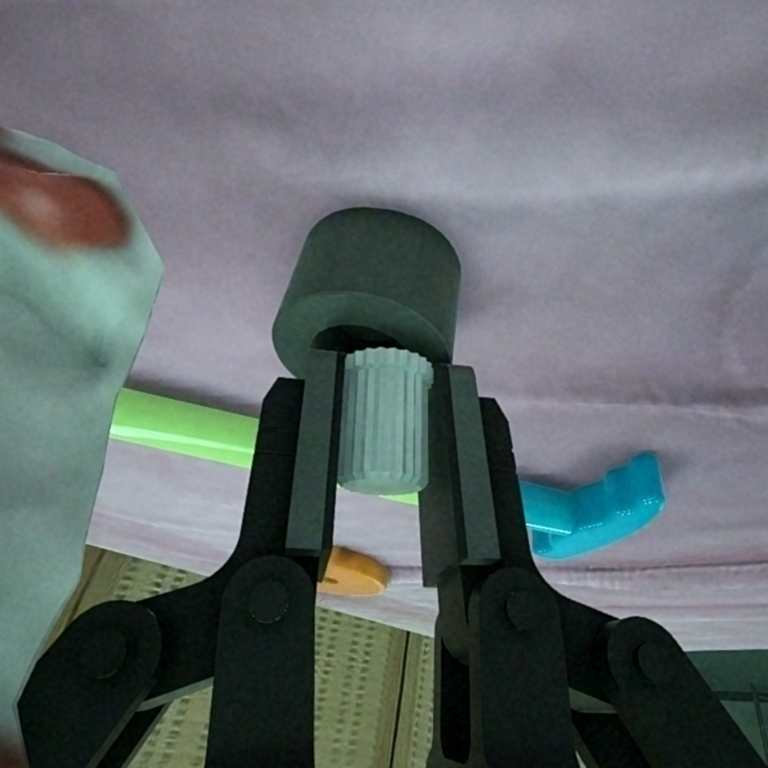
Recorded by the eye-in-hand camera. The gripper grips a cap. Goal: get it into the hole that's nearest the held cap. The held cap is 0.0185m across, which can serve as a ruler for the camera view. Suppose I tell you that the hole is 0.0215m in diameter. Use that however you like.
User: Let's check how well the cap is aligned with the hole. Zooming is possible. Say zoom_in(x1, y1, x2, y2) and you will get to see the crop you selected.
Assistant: zoom_in(250, 290, 520, 560)
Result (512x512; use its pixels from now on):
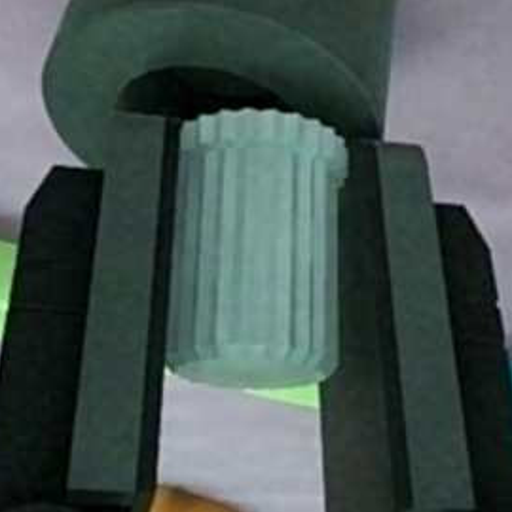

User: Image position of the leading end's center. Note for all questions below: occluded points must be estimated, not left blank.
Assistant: (256, 150)

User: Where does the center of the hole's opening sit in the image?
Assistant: (209, 130)

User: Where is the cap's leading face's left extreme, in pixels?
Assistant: (166, 143)

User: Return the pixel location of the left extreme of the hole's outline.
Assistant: (114, 109)

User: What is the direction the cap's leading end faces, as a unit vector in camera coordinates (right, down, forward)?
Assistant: [0.03, -0.92, 0.40]

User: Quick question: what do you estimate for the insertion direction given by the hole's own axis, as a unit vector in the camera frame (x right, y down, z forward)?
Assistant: [0.16, -0.81, 0.56]

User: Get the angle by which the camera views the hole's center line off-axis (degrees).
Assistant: 53.9°

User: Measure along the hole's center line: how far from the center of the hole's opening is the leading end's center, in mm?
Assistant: 5.5 mm

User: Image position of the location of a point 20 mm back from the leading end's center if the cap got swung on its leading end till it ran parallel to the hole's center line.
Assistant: (221, 324)

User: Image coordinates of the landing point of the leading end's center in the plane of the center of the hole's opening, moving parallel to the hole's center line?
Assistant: (265, 109)

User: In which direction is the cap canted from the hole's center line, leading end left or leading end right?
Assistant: left

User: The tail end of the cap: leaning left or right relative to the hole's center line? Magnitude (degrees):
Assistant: right, 8.9°

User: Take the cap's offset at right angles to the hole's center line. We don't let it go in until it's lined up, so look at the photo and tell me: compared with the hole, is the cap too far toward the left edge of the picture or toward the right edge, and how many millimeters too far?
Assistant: Toward the right edge, 5.5 mm

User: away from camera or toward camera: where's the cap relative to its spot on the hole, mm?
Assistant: toward camera, 6.0 mm

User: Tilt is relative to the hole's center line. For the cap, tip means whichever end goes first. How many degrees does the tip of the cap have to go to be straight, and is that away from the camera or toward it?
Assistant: 9.7°, away from the camera
